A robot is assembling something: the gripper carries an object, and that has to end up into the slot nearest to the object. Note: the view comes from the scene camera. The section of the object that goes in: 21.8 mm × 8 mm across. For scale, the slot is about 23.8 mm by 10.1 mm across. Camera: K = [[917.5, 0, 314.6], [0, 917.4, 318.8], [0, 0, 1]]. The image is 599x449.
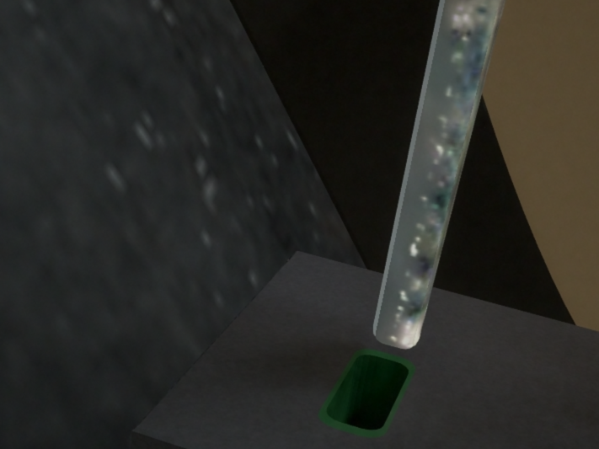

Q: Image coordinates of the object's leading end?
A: (402, 311)
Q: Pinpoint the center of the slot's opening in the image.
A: (369, 389)
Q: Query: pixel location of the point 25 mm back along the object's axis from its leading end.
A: (429, 197)
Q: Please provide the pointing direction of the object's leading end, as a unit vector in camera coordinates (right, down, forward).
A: [-0.10, 0.72, 0.69]
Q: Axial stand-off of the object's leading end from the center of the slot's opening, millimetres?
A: 12.2 mm
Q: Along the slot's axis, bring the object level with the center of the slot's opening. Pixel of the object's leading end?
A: (390, 369)
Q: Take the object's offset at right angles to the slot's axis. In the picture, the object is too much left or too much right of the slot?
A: Too much right
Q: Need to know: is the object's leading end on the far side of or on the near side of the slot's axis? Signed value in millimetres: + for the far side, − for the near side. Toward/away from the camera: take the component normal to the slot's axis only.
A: 8.2
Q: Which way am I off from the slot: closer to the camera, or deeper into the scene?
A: Deeper into the scene.
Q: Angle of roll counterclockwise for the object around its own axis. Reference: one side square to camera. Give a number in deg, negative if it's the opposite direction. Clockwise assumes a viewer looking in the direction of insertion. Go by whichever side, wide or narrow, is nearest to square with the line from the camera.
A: -1
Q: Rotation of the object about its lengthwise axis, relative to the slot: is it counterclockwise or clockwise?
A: Counterclockwise
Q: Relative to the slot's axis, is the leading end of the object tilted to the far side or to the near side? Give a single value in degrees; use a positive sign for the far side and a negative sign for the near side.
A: 14
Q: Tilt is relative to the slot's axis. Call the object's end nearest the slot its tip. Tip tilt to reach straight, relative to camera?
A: 14° toward the camera.
